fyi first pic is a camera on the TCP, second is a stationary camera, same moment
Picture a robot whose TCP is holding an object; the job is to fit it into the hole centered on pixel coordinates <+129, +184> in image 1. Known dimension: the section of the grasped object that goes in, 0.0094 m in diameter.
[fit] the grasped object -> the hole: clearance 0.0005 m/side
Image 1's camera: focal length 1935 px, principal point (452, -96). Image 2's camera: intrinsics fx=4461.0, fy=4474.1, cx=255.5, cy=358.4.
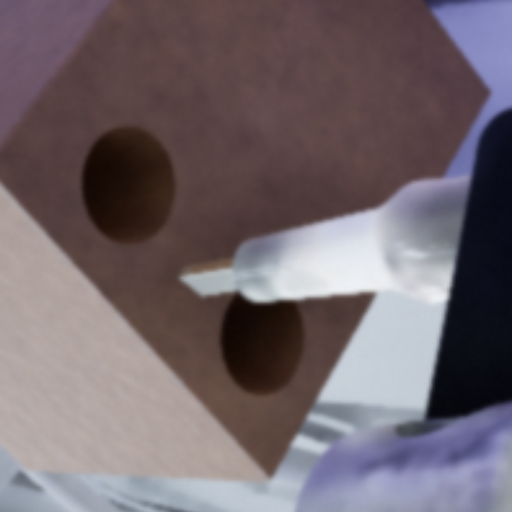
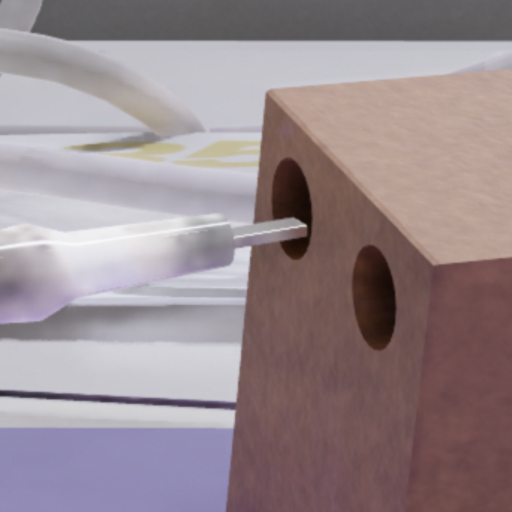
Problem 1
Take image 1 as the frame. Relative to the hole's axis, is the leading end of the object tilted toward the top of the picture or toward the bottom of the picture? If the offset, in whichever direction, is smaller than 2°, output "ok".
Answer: down

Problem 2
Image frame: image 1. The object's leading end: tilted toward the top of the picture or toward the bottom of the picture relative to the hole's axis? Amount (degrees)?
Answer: down, 4°

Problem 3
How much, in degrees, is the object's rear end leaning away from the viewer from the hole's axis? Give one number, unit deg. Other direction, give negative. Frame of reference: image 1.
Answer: -1

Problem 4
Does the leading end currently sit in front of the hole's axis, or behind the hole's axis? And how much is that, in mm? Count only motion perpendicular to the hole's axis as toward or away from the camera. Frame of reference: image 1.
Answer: behind, 2.5 mm

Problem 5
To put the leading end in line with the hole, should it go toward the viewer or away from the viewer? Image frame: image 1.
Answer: toward

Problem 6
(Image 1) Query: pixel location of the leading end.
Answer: (192, 281)

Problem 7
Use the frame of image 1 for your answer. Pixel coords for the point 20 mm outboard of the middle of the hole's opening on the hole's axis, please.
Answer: (285, 168)

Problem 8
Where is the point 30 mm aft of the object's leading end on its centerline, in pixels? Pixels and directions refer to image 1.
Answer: (442, 238)

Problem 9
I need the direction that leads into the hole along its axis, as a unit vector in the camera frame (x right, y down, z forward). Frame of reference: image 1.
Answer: [-0.74, 0.16, 0.65]

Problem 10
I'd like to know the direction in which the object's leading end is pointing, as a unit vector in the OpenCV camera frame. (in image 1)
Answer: [-0.72, 0.23, 0.65]

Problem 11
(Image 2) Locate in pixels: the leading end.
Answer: (300, 226)

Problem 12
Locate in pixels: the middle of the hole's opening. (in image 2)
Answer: (373, 297)

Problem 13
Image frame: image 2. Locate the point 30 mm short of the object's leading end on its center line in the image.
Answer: (17, 274)

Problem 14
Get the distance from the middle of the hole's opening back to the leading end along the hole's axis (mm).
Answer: 4.8 mm

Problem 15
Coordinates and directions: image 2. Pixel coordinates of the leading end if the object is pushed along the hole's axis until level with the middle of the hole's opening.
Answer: (346, 222)

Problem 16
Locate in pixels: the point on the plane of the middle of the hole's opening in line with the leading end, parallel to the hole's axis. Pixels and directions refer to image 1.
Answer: (156, 283)

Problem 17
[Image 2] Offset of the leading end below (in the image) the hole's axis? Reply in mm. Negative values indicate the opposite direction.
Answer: -7.5
